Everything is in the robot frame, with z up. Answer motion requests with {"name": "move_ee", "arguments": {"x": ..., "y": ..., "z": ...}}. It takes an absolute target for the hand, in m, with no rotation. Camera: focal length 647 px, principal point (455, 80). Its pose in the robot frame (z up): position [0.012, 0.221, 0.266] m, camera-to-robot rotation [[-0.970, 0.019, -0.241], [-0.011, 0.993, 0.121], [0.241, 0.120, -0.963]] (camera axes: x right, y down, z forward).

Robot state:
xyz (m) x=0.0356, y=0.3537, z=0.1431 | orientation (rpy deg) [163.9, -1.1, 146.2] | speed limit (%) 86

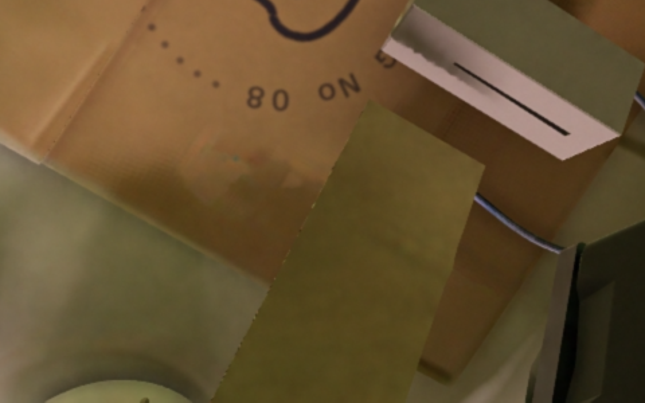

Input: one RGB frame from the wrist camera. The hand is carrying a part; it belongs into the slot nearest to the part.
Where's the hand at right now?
x=0.0356, y=0.3537, z=0.1431
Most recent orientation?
[163.9, -1.1, 146.2]
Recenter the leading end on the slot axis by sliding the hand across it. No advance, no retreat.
{"name": "move_ee", "arguments": {"x": 0.0182, "y": 0.3600, "z": 0.1529}}
